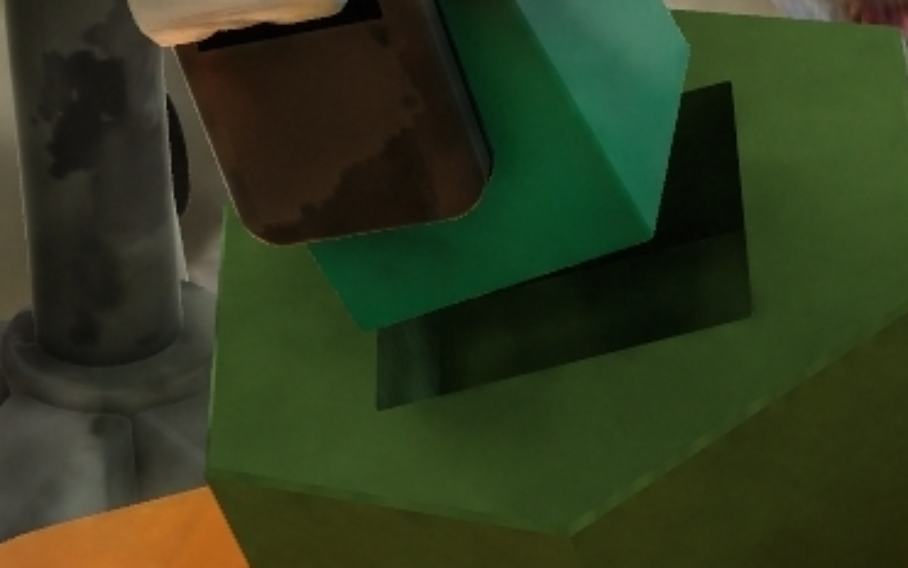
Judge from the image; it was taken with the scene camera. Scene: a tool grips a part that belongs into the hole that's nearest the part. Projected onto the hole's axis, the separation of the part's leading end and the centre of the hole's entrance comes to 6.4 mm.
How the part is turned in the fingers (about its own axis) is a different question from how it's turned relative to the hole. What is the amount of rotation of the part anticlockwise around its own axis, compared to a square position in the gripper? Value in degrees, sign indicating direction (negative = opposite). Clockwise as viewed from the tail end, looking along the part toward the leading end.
-1
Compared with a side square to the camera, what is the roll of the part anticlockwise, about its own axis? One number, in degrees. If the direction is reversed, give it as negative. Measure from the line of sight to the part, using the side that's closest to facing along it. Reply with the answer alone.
-25
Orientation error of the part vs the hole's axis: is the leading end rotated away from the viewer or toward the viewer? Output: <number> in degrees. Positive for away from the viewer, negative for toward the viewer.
-7
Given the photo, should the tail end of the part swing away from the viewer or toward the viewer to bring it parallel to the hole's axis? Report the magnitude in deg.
Toward, 7°
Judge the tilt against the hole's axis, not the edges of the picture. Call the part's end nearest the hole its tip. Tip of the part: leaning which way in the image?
Right
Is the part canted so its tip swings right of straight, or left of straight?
Right
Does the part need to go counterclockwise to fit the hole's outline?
Yes
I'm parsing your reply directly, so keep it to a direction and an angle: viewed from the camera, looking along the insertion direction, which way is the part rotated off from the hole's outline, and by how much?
clockwise 8°
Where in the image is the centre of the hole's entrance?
(558, 241)
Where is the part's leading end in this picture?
(529, 190)
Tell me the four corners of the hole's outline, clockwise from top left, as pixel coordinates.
(380, 172), (731, 79), (753, 316), (375, 412)
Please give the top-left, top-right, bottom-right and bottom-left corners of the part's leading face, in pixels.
(415, 144), (693, 49), (655, 241), (361, 336)
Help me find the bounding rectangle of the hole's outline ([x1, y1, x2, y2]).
[375, 79, 753, 412]
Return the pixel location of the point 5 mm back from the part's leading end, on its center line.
(504, 148)
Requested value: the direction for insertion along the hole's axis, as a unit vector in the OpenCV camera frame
[0.31, 0.74, 0.60]
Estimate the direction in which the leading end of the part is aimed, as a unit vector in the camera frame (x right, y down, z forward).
[0.46, 0.74, 0.48]
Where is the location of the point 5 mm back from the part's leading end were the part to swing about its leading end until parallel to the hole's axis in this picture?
(512, 148)
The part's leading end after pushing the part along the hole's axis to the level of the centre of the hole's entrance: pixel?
(551, 243)
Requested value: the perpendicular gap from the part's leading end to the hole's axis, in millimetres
1 mm
